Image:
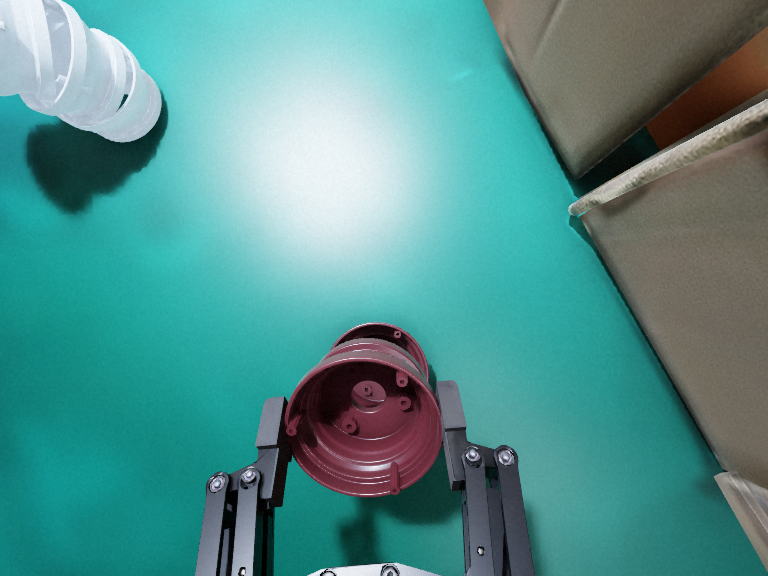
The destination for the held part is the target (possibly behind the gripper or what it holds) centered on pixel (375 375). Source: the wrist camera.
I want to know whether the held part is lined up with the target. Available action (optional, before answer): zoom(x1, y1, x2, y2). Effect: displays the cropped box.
zoom(290, 270, 540, 520)
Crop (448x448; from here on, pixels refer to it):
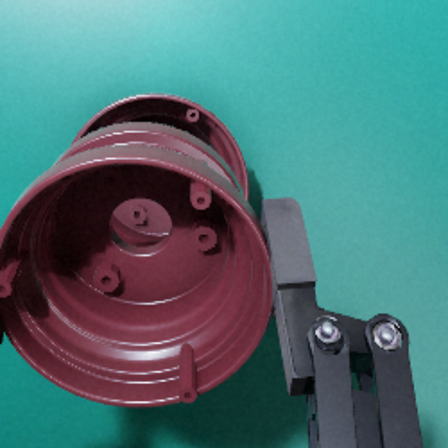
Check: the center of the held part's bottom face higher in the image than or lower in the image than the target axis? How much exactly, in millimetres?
0 mm
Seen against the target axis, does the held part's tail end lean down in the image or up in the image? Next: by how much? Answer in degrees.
16 degrees down
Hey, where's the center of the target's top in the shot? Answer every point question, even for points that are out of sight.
[153, 188]
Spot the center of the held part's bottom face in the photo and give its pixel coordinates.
[141, 219]
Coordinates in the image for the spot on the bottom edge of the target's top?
[153, 285]
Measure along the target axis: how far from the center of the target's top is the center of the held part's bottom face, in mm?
Unclear when looking along the axis: about 31 to 52 mm. A side view would help.
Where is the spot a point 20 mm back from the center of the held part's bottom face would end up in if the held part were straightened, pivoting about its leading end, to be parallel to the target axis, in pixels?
[134, 243]
